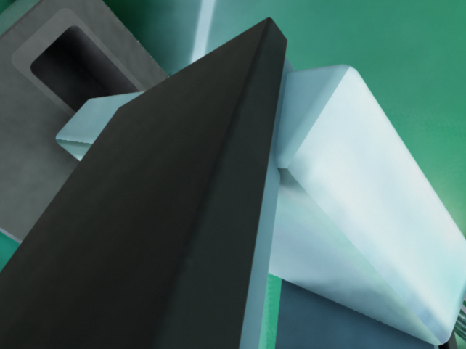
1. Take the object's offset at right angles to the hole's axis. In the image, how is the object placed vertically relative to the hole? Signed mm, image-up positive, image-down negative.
-16.3 mm
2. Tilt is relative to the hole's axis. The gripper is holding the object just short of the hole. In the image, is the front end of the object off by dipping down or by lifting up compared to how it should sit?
down
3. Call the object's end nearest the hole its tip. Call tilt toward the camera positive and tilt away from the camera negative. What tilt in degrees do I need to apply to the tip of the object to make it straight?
+3°
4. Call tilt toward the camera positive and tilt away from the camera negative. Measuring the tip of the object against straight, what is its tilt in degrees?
-3°
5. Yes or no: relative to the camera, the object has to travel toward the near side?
Yes
